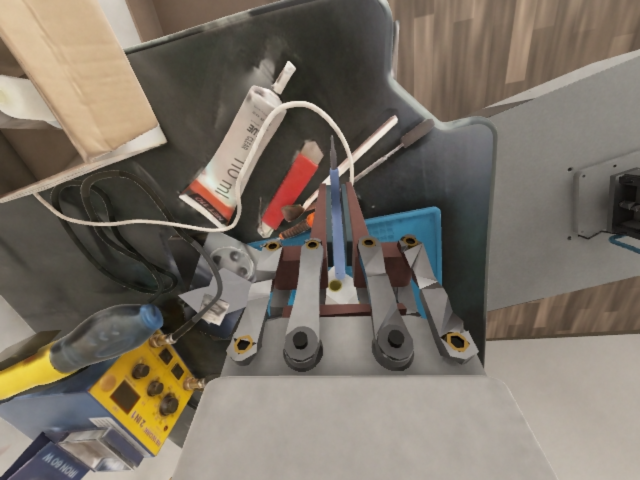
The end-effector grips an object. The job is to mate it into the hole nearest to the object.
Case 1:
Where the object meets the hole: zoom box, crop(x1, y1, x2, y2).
crop(300, 230, 400, 330)
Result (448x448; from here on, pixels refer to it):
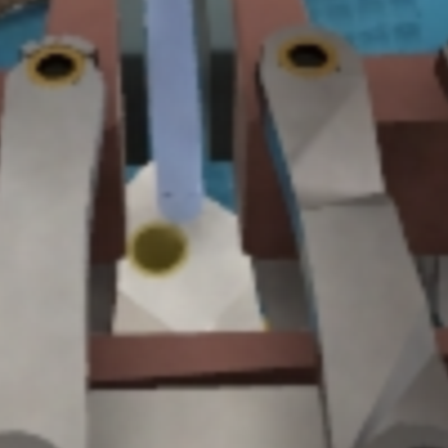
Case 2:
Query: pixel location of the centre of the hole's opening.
(157, 249)
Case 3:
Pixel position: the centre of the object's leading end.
(180, 206)
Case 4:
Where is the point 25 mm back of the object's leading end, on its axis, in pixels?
(176, 141)
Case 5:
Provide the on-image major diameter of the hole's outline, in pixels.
51
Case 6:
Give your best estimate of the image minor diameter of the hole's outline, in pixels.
45
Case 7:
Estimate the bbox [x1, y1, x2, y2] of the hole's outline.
[132, 226, 183, 272]
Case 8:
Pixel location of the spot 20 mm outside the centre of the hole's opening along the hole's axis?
(151, 202)
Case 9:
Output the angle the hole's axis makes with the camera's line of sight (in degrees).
30
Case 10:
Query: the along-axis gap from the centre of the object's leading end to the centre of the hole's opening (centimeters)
0.44
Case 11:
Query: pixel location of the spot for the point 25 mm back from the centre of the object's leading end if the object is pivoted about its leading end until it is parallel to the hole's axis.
(174, 143)
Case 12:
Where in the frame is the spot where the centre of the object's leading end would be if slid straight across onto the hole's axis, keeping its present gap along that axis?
(156, 239)
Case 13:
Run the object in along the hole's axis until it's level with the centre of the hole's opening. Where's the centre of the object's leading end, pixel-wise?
(181, 216)
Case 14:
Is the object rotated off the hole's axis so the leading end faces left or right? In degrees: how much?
1° left
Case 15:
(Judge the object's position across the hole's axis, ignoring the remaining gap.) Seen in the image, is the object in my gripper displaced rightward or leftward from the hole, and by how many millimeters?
Rightward, 6.3 mm
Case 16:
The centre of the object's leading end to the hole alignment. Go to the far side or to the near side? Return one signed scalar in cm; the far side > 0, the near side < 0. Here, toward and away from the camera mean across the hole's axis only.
-0.82
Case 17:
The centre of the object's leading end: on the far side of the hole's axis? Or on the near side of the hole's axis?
far side
